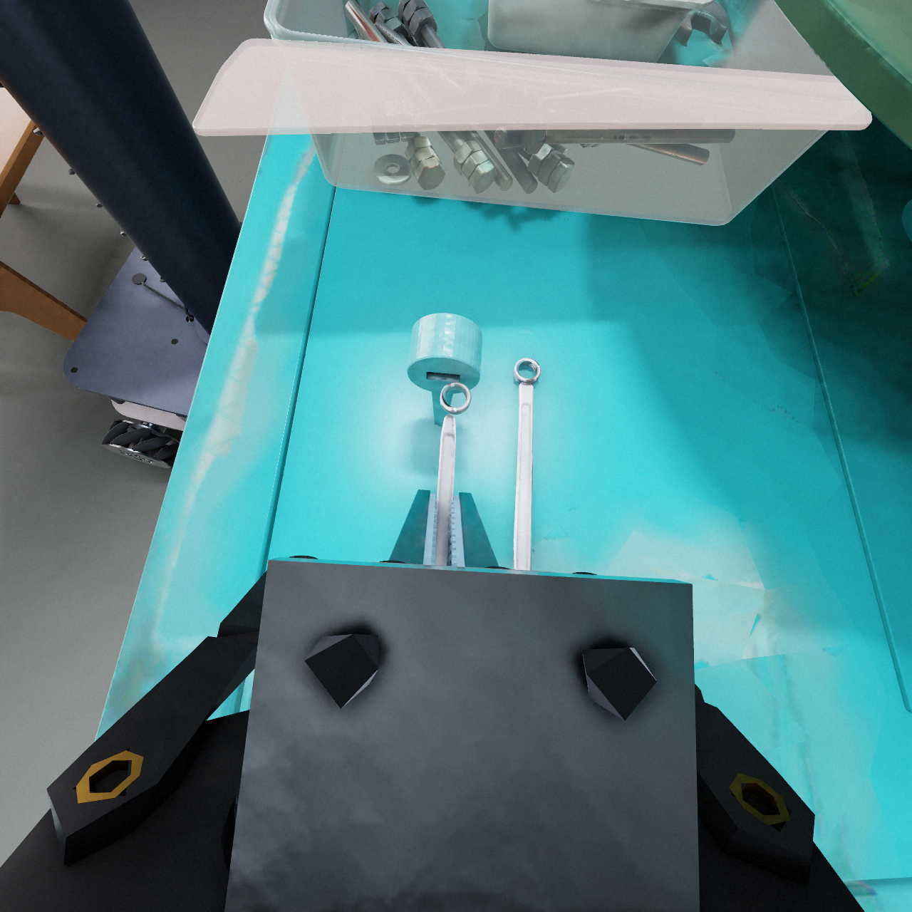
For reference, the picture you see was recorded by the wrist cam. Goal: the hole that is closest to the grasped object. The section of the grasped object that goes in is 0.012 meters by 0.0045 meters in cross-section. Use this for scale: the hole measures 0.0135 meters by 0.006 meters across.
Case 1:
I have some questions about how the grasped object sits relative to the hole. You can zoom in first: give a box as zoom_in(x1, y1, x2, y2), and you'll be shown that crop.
zoom_in(370, 330, 530, 490)
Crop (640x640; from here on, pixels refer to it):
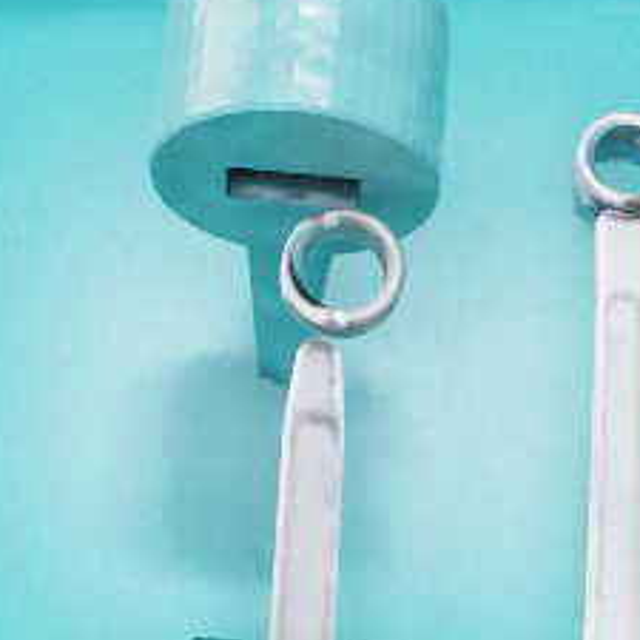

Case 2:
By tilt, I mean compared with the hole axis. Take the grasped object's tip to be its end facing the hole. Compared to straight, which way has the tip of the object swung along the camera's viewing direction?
Toward the camera

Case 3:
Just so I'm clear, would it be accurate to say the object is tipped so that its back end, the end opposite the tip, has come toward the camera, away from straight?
No

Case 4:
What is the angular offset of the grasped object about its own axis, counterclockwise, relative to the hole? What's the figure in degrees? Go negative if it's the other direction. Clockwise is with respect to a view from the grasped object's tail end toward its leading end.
-1
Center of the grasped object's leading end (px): (346, 213)
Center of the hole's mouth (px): (294, 188)
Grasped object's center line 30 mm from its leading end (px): (327, 513)
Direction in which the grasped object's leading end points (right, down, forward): [0.06, -0.98, 0.19]
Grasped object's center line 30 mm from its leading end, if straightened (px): (323, 502)
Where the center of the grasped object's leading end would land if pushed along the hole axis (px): (348, 192)
